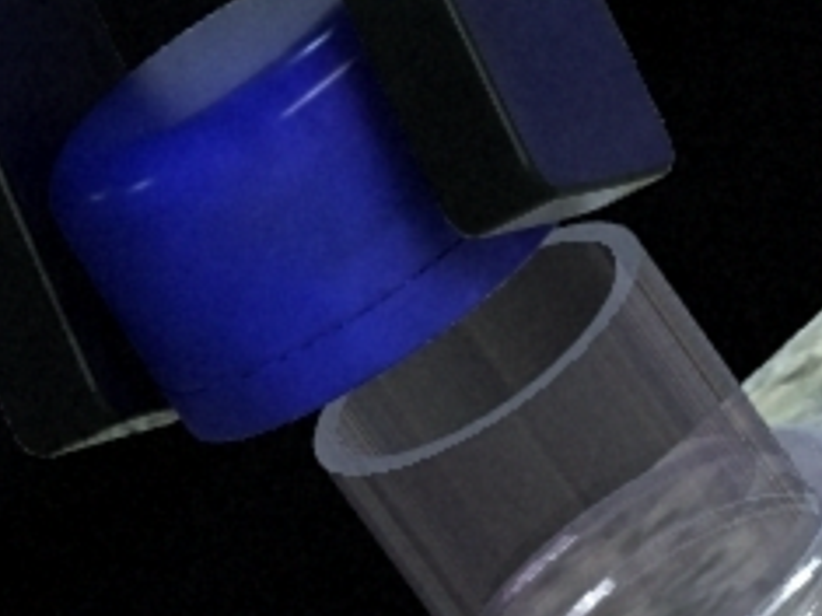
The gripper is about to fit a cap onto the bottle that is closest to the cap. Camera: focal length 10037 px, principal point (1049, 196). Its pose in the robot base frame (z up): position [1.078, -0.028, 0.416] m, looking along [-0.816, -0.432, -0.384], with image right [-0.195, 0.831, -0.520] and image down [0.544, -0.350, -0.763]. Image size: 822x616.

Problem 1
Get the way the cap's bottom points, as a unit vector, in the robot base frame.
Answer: [0.11, 0.04, -0.99]

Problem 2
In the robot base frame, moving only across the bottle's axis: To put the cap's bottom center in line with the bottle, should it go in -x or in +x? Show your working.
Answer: Move right ≈ 3.3 mm, along [-0.52, 0.85, 0.00]
Move away from the camera ≈ -0.3 mm, along [-0.85, -0.52, 0.00]
x: 3.3 × -0.52 + -0.3 × -0.85 = -1.5 mm
=> -x

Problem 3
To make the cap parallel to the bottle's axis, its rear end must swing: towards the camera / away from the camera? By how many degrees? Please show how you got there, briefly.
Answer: If it were straight, the cap would be seen about 69° from end-on
It's seen about 76° from end-on
Its rear end leans 76 - 69 = 7° away from the camera, so its bottom points towards the camera
=> 7° towards

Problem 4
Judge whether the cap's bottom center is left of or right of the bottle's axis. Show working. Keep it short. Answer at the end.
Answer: Bottom at (383, 305), bottle at (476, 347)
Gap along the axis ≈ 6.0 mm
Pushed straight on, it lands at (433, 375)
Its miss has a component of 51.1 px left
Scale that way ≈ 15.39 px/mm
Offset = 51.1 / 15.39 = 3.3 mm
=> Left

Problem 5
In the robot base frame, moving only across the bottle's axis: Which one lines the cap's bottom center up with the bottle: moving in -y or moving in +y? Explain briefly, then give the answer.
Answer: Move right ≈ 3.3 mm, along [-0.52, 0.85, 0.00]
Move away from the camera ≈ -0.3 mm, along [-0.85, -0.52, 0.00]
y: 3.3 × 0.85 + -0.3 × -0.52 = 3.0 mm
=> +y

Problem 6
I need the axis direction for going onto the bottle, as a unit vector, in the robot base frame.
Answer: [0.00, 0.00, -1.00]
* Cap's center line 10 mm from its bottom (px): (298, 181)
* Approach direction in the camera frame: [0.52, 0.76, 0.38]
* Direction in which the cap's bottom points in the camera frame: [0.53, 0.80, 0.27]
